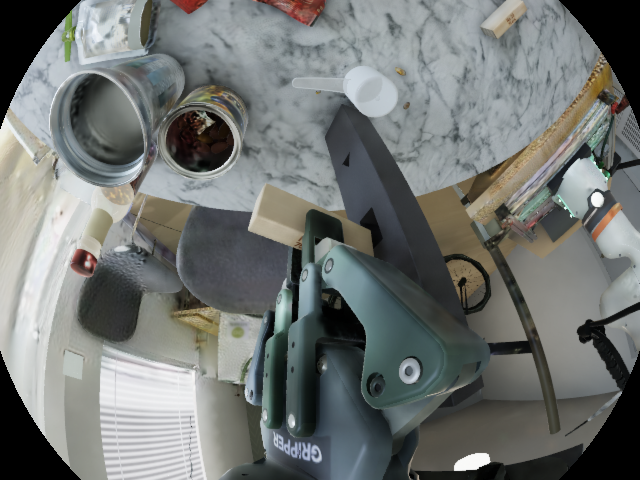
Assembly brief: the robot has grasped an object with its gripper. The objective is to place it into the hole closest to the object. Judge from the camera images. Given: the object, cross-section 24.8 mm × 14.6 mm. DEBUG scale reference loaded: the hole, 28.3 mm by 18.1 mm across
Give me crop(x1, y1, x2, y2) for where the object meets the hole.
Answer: crop(230, 130, 460, 360)
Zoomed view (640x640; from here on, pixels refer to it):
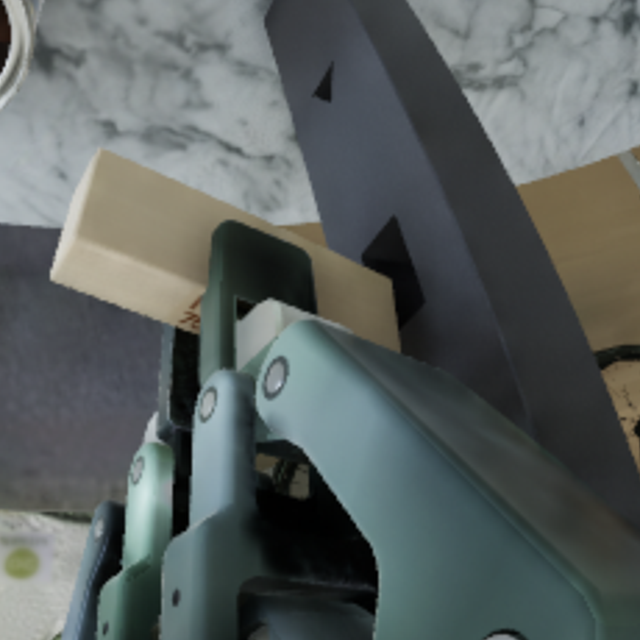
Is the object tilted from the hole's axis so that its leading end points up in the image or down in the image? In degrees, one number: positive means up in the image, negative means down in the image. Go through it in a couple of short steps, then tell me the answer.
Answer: Leading end at [377, 335]
50 mm back along its center line: [187, 257]
If it were straight, that would be at [172, 312]
The difference has a component of 56.8 px up in the image
At about 4.96 px/mm, that's 56.8 / 4.96 = 11.5 mm
Its tail end leans asin(11.5 / 50) = 13° that way, so its leading end points down in the image
So: -13
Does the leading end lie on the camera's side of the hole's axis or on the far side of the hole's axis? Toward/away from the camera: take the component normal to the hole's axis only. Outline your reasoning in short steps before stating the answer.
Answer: Leading end at [377, 335], hole at [390, 277]
Gap along the axis ≈ 8.3 mm
Pushed straight in, it lands at [406, 338]
Its miss has a component of 23.6 px towards the camera
Scale that way ≈ 2.35 px/mm
Offset = 23.6 / 2.35 = 10.0 mm
So: camera's side
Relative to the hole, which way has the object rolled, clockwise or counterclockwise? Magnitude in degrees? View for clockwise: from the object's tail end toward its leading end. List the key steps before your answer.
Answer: Across its leading end, its midline runs from [373, 294] to [382, 381]
Matched to the hole, that would run from [372, 294] to [383, 380]
So it's rolled about 1° clockwise
So: clockwise, 1°
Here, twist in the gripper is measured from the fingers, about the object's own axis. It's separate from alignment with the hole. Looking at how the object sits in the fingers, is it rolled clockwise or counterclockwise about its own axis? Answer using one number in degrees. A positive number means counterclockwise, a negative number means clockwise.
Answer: -4
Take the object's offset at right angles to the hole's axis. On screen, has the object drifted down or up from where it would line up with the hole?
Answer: Down
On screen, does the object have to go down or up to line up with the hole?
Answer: Up
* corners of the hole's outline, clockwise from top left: [394, 213], [426, 303], [385, 343], [360, 255]
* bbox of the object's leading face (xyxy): [354, 278, 404, 394]
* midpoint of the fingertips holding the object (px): [240, 270]
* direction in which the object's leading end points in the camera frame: [0.85, 0.34, 0.40]
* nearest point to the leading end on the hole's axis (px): [363, 272]
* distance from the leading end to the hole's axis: 17.6 mm
